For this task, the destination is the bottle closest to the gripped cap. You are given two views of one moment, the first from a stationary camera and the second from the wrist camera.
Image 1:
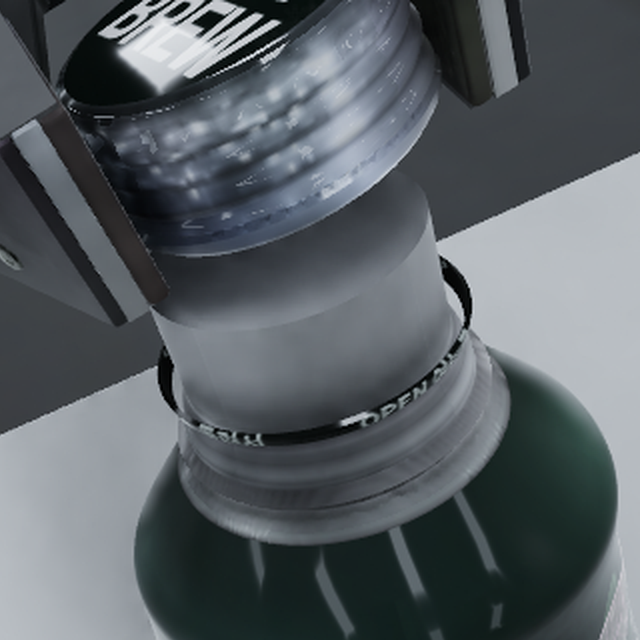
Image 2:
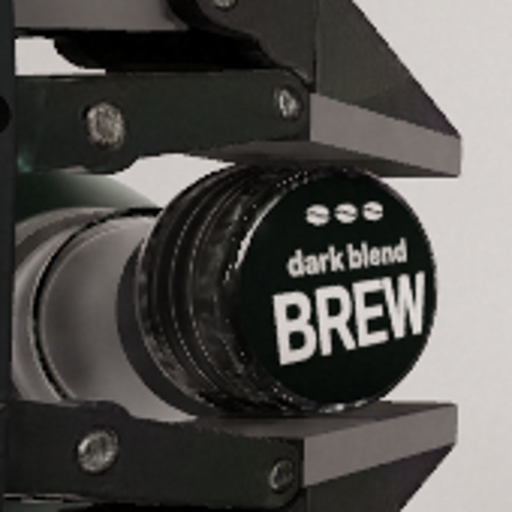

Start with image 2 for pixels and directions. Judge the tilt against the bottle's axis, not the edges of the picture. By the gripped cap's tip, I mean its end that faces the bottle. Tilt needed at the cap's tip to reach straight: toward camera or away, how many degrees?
Toward, 2°
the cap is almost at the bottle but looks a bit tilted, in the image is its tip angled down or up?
its tip is angled up.
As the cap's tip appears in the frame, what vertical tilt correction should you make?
Tip tilted down
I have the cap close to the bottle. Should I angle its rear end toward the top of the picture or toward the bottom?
Top
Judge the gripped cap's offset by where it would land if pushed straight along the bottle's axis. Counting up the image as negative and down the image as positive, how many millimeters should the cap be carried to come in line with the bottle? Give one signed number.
+3 mm
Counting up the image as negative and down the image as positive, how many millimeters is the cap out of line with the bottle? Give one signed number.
-3 mm
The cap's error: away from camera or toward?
Toward the camera.
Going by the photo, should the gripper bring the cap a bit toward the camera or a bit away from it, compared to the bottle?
A bit away from the camera, 2 mm.
